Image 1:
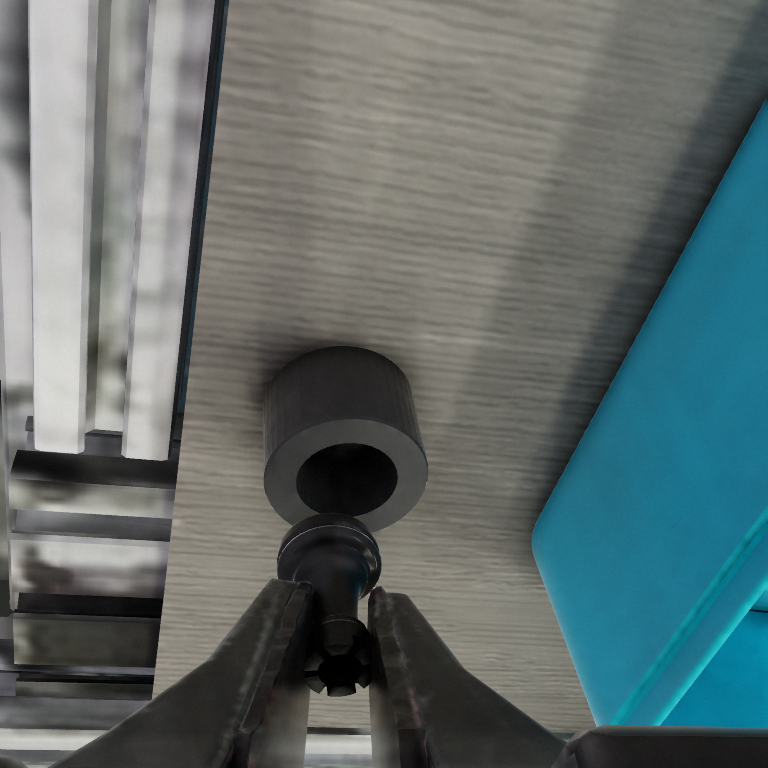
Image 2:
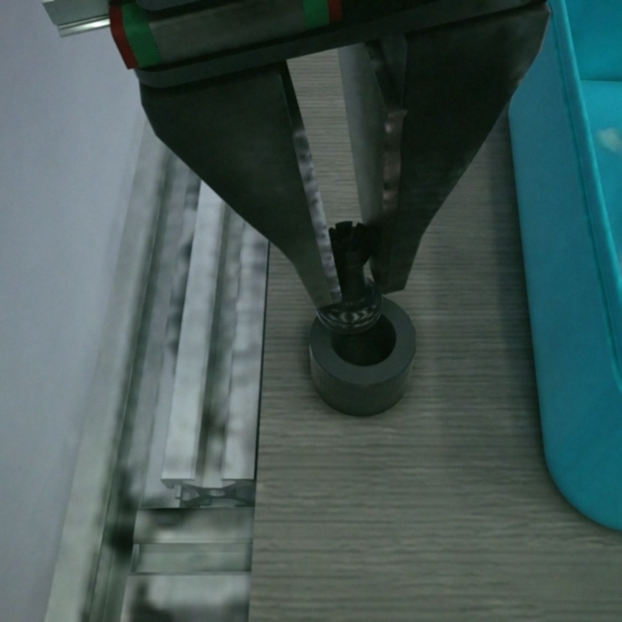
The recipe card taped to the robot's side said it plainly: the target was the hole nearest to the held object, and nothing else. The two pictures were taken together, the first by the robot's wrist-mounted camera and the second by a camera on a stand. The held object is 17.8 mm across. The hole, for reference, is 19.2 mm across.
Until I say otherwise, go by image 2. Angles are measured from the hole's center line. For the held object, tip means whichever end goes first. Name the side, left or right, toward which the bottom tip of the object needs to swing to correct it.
left
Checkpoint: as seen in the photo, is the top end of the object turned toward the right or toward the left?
left
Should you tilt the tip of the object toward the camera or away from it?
away
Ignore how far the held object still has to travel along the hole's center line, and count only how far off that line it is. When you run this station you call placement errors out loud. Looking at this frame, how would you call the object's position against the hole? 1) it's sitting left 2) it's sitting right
1
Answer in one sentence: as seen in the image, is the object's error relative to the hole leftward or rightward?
Its error is leftward.
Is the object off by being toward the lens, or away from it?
Toward the lens, 1.5 mm.
